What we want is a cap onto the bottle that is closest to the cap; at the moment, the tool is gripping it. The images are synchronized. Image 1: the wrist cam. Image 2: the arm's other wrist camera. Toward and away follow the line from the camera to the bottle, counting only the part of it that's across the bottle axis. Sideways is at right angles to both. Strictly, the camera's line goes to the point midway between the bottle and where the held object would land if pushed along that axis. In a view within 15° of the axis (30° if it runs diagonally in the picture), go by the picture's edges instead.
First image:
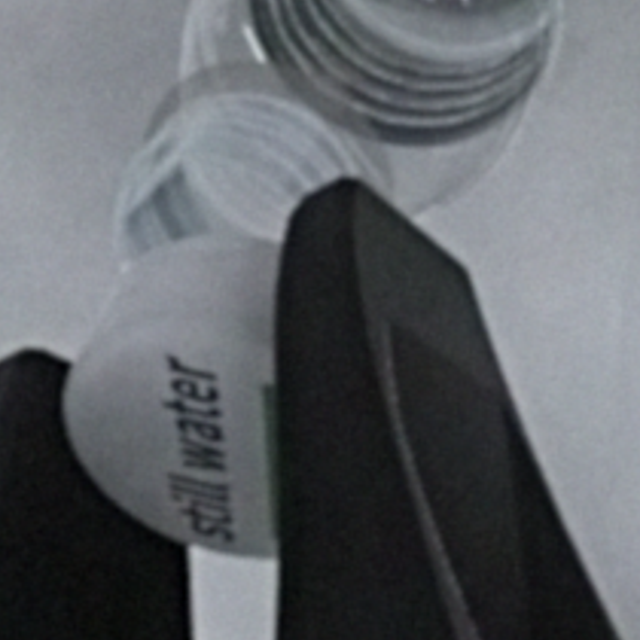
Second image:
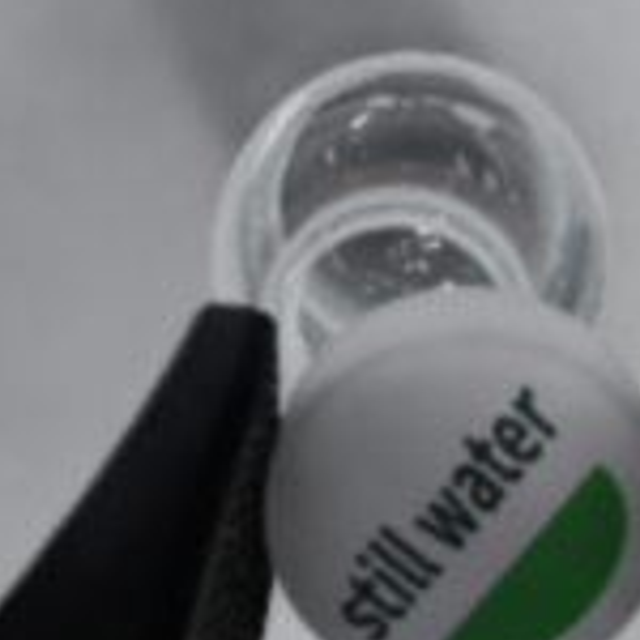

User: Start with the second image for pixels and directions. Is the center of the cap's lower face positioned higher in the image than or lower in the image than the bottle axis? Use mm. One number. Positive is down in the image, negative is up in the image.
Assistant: 8

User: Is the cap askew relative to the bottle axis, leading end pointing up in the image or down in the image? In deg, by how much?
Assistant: 8° up

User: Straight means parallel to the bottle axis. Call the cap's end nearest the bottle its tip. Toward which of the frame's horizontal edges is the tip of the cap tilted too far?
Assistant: Toward the top edge
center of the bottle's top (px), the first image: (212, 257)
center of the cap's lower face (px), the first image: (255, 366)
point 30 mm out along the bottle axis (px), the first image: (90, 426)
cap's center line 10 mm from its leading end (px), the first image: (227, 440)
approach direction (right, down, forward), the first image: [0.35, -0.53, 0.78]
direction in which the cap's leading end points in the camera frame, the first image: [0.27, -0.63, 0.73]
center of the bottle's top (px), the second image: (395, 345)
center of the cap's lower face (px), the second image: (466, 467)
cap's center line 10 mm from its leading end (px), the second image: (467, 519)
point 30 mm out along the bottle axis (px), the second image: (381, 422)
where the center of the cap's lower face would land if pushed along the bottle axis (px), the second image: (463, 427)
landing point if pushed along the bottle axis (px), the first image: (298, 291)

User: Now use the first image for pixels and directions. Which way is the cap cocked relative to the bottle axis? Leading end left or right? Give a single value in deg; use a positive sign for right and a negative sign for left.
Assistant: -7
